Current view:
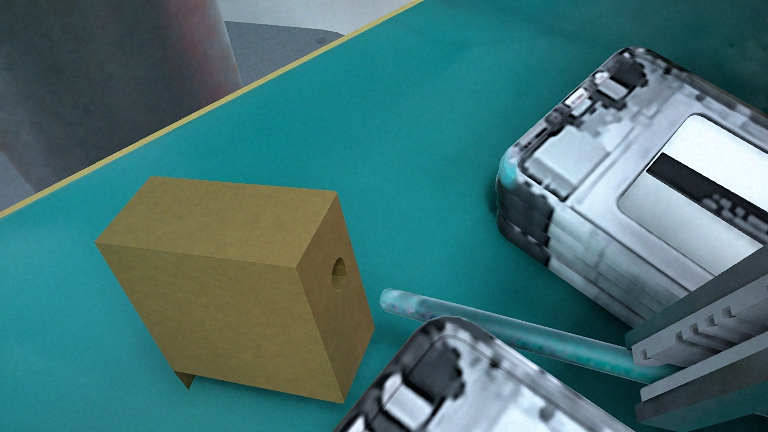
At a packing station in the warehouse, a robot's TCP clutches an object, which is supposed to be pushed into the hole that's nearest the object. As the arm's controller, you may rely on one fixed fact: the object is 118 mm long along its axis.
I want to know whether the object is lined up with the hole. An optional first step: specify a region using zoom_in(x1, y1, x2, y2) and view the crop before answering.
zoom_in(290, 160, 520, 390)
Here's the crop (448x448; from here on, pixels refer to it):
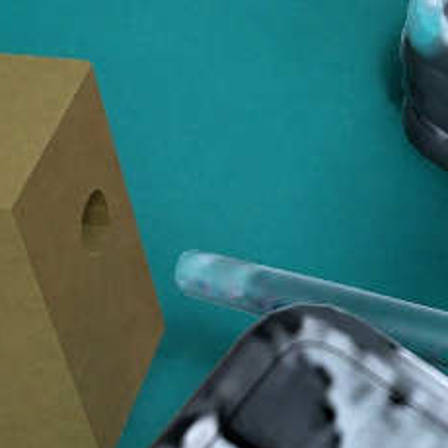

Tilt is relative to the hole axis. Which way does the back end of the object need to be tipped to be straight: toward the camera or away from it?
The back end needs to be tipped toward the camera.

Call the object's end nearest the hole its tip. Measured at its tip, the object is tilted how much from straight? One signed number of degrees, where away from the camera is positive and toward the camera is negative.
-3°

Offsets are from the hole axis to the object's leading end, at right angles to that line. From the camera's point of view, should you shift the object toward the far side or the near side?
The near side

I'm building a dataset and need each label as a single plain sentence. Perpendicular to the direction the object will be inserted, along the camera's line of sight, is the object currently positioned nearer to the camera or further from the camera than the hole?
It is positioned further from the camera.

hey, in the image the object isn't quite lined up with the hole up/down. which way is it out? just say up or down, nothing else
down

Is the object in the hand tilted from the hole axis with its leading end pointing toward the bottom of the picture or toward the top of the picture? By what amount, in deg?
7 deg up

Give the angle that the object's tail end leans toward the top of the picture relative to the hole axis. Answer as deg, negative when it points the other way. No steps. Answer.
-7

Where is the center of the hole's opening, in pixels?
x=96, y=223

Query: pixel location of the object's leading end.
x=181, y=270

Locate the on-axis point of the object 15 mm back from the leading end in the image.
x=297, y=301

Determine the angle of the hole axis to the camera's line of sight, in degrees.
67

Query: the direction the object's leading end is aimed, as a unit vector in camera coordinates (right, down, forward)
[-0.93, -0.21, 0.31]

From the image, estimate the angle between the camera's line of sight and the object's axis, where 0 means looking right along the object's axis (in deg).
74

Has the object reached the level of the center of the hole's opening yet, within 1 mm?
no

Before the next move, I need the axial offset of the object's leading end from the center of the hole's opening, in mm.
8

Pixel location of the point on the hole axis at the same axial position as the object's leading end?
x=161, y=231

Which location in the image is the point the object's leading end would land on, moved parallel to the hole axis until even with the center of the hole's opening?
x=118, y=261
